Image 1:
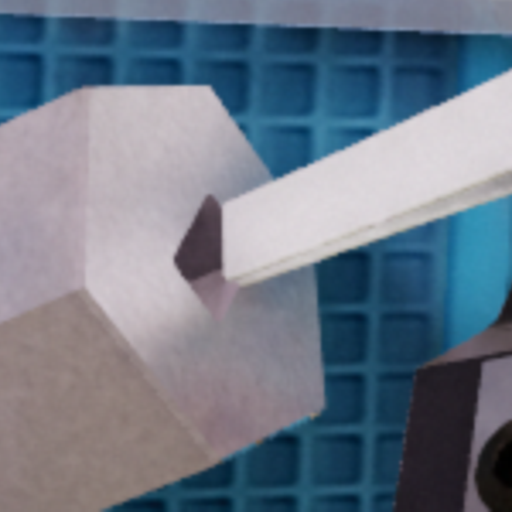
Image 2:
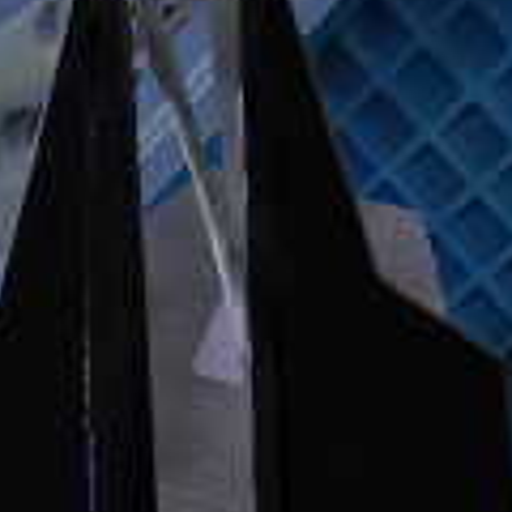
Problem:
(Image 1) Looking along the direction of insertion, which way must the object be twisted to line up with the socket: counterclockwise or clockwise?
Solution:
clockwise
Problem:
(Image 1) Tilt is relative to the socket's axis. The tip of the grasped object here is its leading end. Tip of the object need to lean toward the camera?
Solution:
Yes
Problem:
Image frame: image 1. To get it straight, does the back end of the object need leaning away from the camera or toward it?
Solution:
Away from the camera
